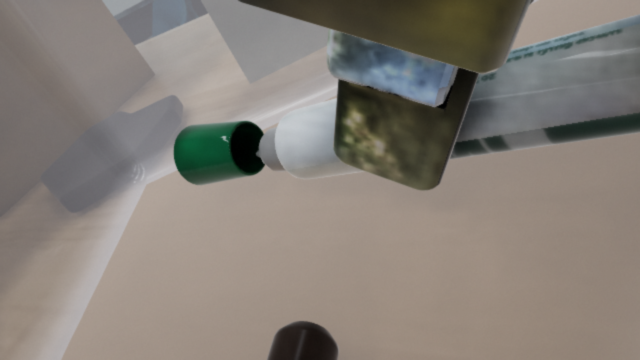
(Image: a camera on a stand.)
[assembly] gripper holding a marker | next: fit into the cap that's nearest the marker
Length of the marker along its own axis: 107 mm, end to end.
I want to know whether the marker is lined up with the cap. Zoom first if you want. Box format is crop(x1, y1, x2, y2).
crop(210, 50, 390, 230)
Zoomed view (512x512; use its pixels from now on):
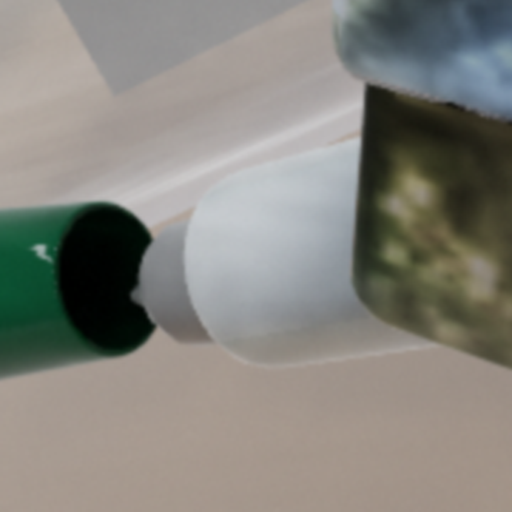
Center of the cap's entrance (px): (112, 279)
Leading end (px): (134, 296)
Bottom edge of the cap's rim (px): (122, 350)
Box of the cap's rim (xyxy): [58, 208, 162, 350]
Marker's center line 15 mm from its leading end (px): (247, 272)
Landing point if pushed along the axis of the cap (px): (124, 297)
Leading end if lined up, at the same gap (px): (122, 277)

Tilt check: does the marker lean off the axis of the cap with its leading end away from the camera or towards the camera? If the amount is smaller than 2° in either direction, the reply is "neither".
Away

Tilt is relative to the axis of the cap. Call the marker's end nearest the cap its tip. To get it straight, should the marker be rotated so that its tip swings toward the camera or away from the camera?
Toward the camera

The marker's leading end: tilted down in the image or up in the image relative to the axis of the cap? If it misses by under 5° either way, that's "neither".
neither

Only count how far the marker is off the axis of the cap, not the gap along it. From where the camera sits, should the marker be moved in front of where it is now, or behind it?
in front

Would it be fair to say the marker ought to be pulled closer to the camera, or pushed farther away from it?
pulled
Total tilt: 4°
